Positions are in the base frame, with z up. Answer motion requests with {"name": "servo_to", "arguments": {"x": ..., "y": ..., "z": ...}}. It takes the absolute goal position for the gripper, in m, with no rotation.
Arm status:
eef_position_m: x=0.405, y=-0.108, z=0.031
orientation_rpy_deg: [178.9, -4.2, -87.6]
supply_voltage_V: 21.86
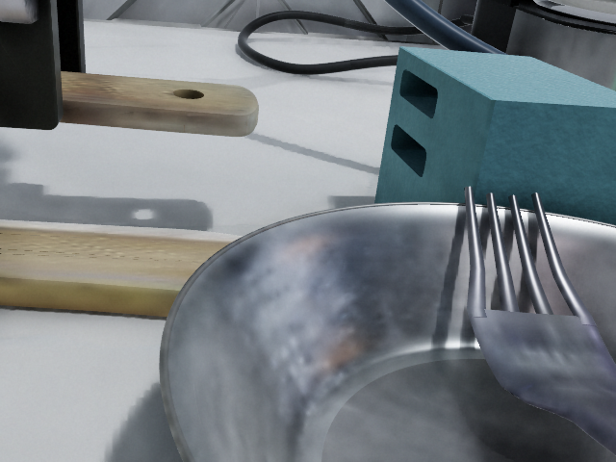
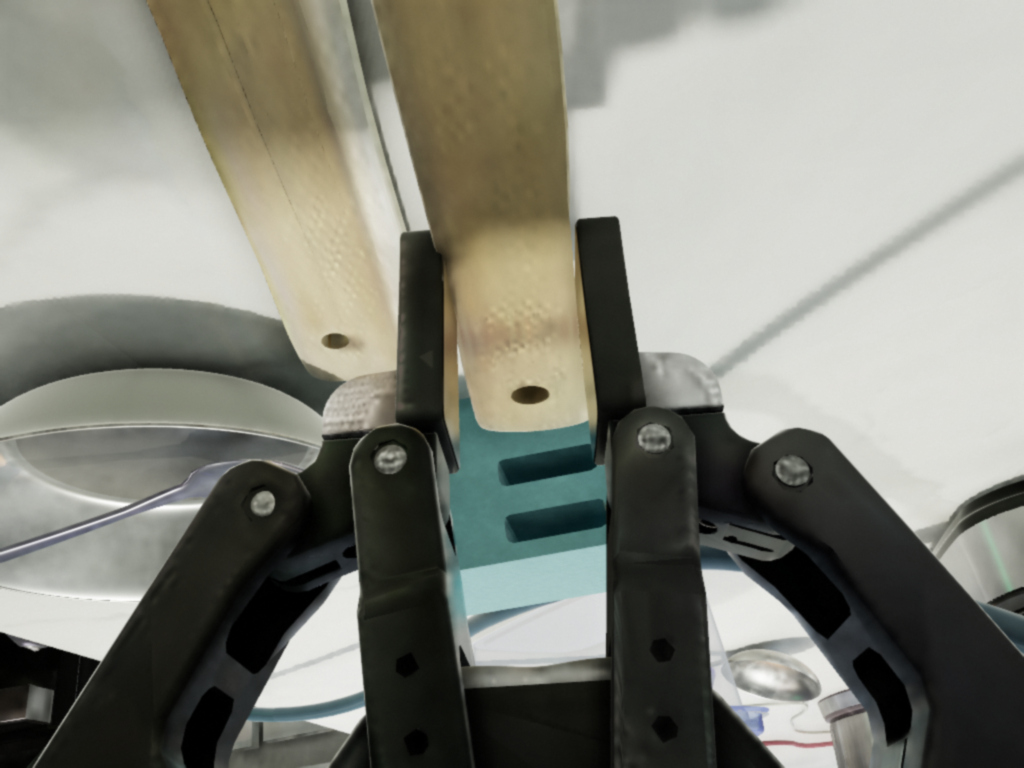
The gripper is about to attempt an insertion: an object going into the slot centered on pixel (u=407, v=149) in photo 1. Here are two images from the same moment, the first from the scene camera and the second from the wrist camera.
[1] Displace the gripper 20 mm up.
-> {"name": "servo_to", "arguments": {"x": 0.405, "y": -0.108, "z": 0.051}}
